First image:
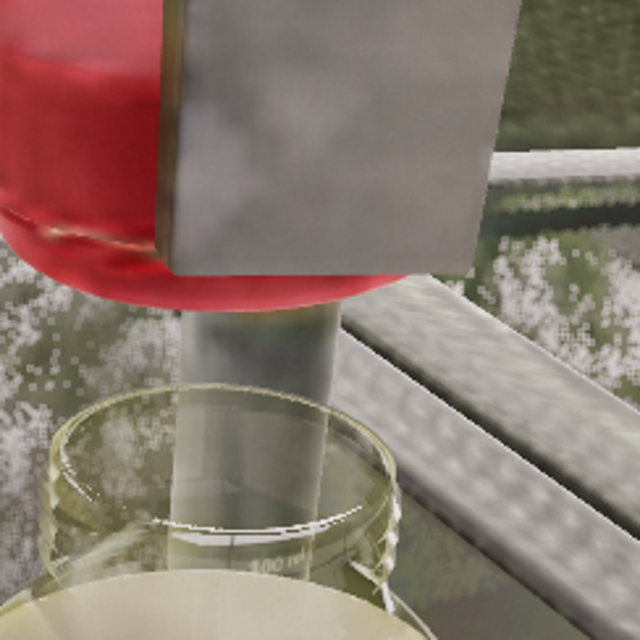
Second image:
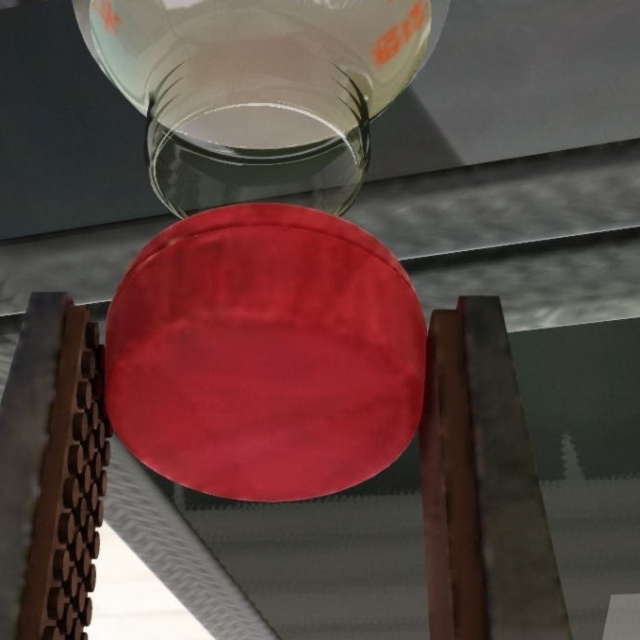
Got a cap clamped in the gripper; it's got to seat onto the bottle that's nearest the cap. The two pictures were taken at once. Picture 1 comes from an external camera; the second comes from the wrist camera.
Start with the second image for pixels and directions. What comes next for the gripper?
Tilt the cap's tail end 9.1° away from the camera, pivoting on its leading end. Move the cap 1.6 mm left. Then guide it straight on.
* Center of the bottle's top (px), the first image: (230, 453)
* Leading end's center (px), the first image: (243, 223)
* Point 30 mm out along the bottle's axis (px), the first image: (252, 132)
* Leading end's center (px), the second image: (267, 307)
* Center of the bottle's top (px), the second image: (256, 177)
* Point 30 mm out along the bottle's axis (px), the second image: (253, 363)
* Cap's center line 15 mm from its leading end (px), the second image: (263, 400)
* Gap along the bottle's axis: 21.5 mm
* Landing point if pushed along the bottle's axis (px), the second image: (268, 178)
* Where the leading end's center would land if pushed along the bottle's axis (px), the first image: (227, 445)
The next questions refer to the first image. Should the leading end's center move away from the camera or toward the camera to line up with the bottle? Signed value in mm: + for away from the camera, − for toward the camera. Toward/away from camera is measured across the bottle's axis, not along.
-1.6
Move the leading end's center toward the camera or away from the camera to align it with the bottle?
Toward
